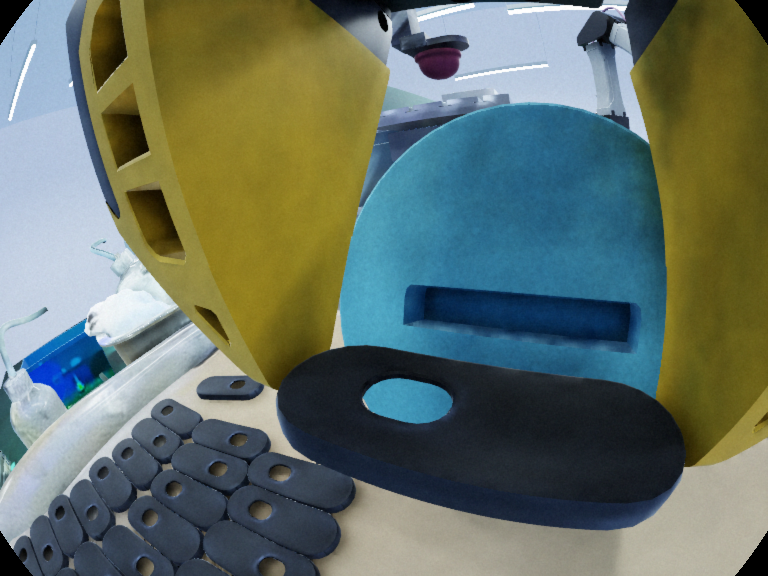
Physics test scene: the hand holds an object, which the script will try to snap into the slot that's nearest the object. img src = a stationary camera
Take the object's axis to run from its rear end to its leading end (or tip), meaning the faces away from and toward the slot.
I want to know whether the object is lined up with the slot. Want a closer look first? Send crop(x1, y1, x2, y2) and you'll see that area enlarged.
crop(320, 156, 740, 576)
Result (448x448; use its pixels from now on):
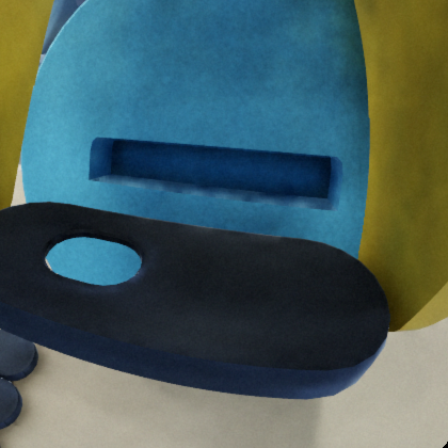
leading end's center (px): [182, 233]
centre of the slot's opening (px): [209, 171]
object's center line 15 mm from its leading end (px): [156, 321]
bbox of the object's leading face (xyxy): [40, 197, 330, 263]
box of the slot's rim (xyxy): [88, 136, 344, 211]
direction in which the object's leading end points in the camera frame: [0.43, -0.32, 0.85]
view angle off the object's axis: 35 deg
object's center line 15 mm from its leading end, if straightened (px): [140, 281]
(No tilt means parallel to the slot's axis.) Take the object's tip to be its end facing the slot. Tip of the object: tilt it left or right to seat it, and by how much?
Right by 6°
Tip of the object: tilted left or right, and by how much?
Left by 6°
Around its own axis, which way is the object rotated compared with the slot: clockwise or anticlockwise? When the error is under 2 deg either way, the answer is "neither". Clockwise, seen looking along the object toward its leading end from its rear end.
clockwise
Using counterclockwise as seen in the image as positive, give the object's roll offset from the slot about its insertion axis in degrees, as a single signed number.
-3
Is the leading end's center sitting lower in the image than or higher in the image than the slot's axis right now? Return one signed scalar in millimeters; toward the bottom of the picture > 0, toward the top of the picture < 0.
4.3
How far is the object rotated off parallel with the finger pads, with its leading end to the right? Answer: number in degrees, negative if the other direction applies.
1
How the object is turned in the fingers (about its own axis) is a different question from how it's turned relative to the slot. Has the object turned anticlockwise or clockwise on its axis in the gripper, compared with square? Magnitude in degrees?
anticlockwise, 1 deg
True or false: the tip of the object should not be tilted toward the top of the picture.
True
